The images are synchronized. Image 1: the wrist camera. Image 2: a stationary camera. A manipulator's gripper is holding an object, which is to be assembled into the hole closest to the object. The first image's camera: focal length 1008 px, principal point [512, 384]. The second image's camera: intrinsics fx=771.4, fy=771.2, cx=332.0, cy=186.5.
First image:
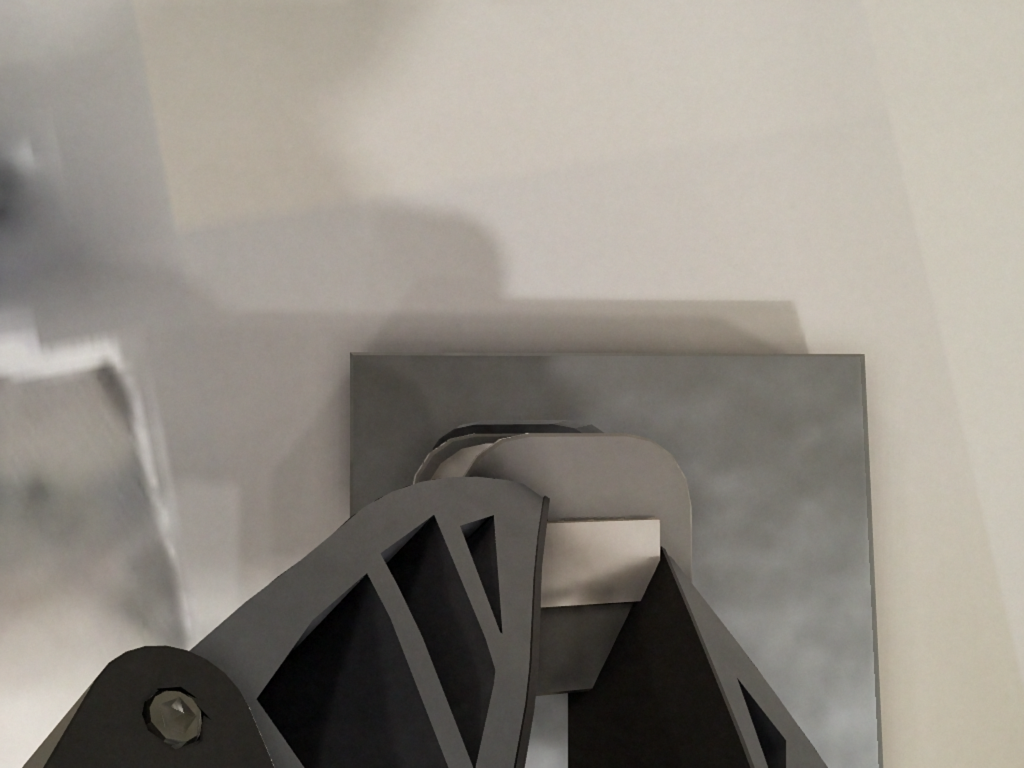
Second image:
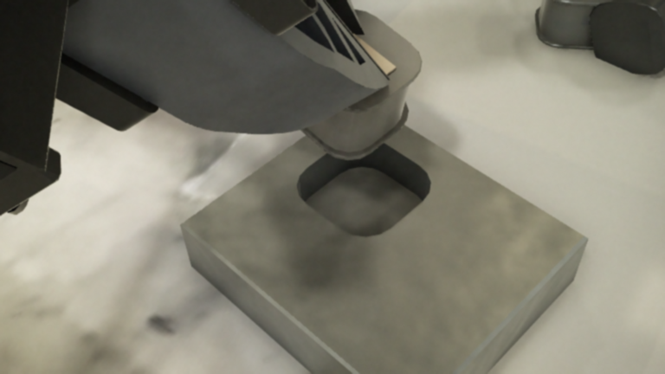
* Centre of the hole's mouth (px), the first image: [527, 526]
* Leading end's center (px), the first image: [515, 543]
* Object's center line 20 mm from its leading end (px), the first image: [580, 562]
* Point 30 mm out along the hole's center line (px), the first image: [566, 539]
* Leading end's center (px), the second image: [346, 109]
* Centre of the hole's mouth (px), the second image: [363, 184]
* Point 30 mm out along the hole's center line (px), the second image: [364, 102]
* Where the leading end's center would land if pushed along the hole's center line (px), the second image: [347, 175]
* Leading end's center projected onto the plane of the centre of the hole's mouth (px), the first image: [491, 532]
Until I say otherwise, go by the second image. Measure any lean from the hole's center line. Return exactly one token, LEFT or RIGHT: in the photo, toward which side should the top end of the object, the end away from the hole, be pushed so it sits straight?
LEFT
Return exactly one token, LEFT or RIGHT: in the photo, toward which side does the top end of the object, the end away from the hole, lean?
RIGHT
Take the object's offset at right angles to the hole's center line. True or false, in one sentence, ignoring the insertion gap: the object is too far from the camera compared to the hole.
True, it is too far from the camera.
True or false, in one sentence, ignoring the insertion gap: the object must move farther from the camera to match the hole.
False, it must not move farther from the camera.
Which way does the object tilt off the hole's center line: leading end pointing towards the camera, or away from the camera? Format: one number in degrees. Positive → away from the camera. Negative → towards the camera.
9.6
